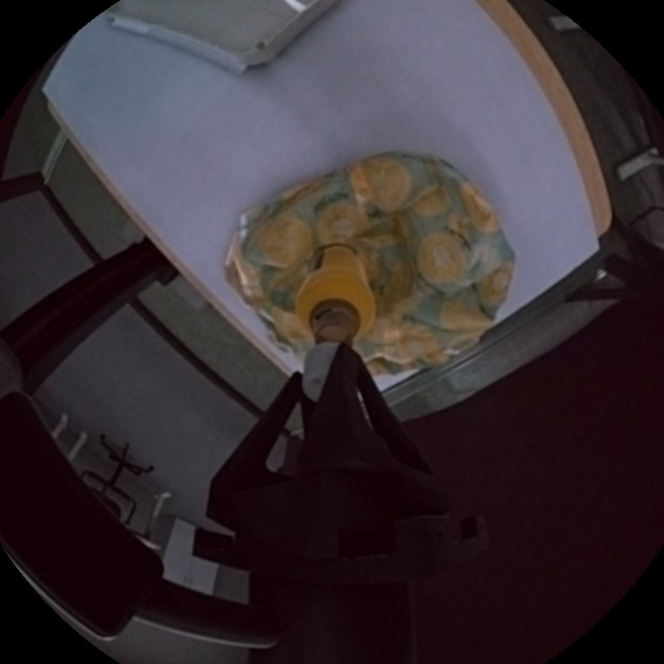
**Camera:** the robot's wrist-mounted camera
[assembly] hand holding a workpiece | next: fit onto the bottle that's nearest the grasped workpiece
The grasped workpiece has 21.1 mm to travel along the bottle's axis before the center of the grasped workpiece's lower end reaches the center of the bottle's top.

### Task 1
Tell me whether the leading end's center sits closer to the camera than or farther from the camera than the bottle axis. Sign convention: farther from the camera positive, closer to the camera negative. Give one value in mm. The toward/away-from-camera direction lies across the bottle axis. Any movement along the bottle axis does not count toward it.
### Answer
0.3

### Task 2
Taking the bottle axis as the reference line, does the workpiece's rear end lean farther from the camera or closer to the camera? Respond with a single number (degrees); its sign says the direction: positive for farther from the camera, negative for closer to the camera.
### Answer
8

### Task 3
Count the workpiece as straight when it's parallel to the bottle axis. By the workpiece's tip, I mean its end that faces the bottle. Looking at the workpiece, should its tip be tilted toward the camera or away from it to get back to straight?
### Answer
away

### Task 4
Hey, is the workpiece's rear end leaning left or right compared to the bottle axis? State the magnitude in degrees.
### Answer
Right, 1°
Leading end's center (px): (332, 362)
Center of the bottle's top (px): (333, 340)
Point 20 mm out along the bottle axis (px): (332, 360)
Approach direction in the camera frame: [0.03, -0.53, 0.85]
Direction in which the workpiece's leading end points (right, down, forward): [0.03, -0.65, 0.76]
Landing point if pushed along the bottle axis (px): (333, 341)
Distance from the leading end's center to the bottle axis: 0.5 mm
